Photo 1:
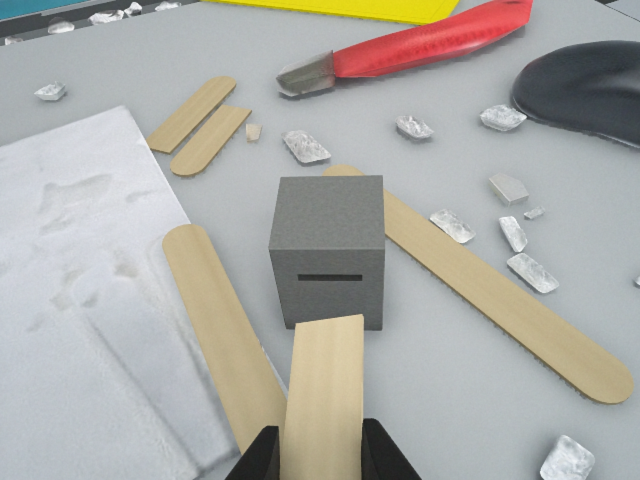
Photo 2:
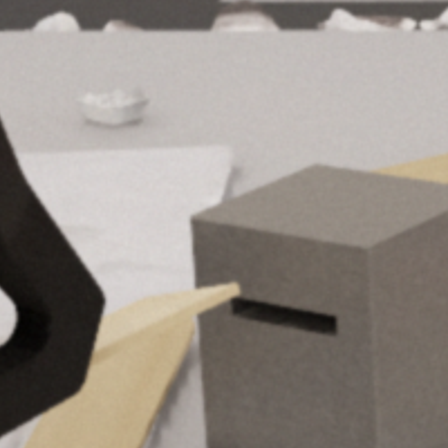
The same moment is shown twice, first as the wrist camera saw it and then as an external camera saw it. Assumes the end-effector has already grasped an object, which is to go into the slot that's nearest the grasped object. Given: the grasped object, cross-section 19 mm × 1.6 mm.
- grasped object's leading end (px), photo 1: [329, 320]
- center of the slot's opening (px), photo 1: [329, 277]
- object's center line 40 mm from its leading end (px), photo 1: [320, 475]
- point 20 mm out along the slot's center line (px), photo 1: [326, 331]
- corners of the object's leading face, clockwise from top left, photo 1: [295, 323], [361, 314], [363, 317], [298, 326]
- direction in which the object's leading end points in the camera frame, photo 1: [0.06, -0.75, 0.66]
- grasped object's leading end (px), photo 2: [191, 295]
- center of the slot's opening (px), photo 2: [283, 316]
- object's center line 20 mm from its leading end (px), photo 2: [103, 338]
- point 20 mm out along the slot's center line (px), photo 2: [202, 354]
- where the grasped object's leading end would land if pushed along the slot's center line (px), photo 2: [287, 252]
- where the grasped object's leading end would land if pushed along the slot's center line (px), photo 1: [332, 255]

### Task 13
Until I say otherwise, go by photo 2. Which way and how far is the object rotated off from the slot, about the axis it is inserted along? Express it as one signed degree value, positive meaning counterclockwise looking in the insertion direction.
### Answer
+16°

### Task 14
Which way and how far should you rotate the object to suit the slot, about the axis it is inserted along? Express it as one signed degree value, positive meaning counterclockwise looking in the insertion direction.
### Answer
-16°

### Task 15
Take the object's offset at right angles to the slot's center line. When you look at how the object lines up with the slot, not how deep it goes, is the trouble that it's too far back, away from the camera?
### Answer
No

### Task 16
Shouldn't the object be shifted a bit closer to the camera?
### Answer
No

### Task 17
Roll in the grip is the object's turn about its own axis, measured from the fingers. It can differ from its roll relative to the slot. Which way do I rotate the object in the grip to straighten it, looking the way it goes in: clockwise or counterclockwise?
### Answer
clockwise

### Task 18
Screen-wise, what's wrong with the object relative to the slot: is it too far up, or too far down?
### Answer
It's too far up on the screen.

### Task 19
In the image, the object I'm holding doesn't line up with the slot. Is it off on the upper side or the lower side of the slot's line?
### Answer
upper

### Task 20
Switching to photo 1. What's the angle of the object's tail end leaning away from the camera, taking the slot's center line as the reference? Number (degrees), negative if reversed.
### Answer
1

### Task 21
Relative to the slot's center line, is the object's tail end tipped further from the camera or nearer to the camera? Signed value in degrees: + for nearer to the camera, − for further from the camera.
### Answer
-1
